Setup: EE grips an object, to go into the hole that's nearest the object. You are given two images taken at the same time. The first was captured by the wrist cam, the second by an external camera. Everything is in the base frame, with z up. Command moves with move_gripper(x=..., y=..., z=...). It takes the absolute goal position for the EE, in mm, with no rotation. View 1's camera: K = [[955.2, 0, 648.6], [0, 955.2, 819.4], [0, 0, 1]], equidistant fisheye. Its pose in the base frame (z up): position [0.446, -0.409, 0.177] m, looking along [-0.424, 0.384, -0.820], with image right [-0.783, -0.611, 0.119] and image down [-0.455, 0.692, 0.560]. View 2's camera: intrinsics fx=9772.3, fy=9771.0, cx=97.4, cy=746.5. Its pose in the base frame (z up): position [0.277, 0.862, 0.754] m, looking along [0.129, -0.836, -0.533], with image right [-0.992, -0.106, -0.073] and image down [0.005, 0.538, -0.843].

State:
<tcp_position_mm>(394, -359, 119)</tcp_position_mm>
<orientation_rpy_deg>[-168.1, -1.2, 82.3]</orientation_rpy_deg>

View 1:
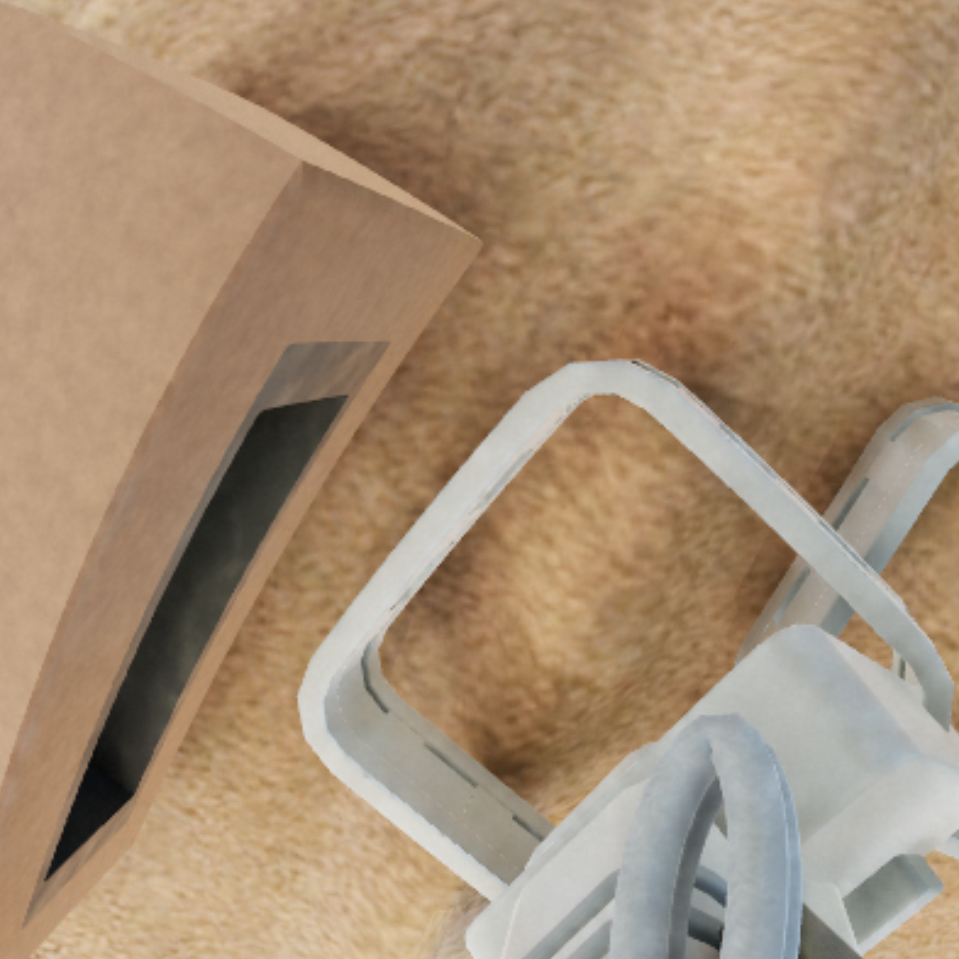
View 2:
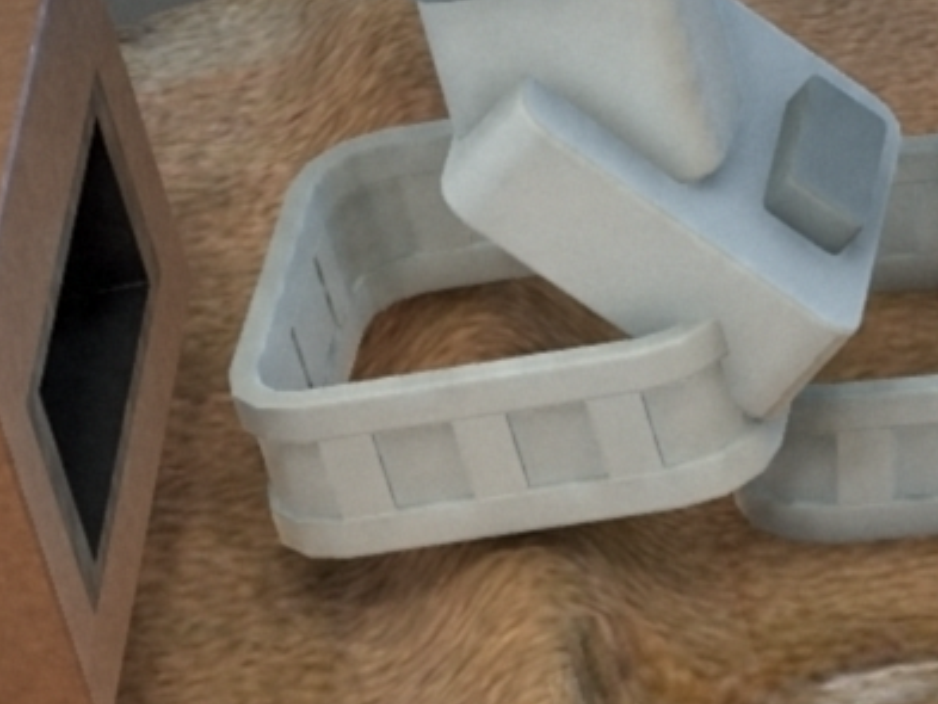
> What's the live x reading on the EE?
394 mm
